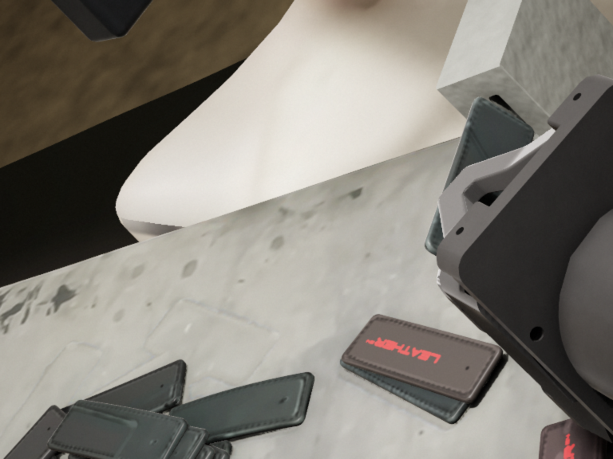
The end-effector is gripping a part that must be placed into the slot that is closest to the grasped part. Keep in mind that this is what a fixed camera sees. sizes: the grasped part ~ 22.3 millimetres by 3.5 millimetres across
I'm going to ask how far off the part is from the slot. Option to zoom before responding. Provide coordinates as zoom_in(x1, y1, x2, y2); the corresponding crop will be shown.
zoom_in(440, 60, 570, 190)
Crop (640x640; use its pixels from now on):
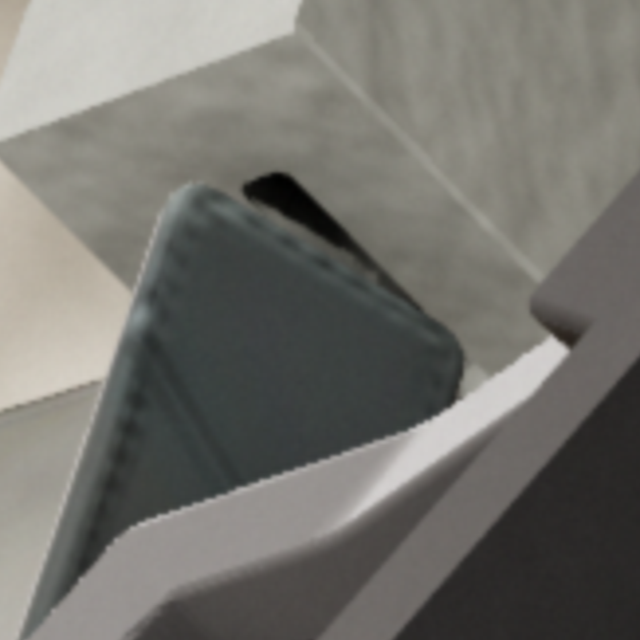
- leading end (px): (321, 262)
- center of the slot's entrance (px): (369, 289)
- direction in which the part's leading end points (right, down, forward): [0.29, -0.72, 0.63]
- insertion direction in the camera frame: [0.31, -0.77, 0.56]
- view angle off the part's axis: 46°
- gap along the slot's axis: 2.8 mm
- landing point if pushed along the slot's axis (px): (332, 231)
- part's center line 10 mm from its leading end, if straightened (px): (282, 379)
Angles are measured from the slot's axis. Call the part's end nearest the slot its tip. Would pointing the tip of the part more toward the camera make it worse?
No
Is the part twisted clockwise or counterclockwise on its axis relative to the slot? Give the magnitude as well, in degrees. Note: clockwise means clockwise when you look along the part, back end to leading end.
counterclockwise, 21°
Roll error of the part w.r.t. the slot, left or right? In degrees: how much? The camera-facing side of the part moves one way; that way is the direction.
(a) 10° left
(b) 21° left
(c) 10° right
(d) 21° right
b
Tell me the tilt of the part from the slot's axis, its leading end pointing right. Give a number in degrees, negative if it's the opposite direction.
-1
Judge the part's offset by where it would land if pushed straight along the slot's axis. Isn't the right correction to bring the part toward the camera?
No
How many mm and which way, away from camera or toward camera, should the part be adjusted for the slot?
4.5 mm away from the camera.
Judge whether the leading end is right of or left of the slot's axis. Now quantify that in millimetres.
left, 3.4 mm
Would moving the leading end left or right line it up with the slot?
right
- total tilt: 5°
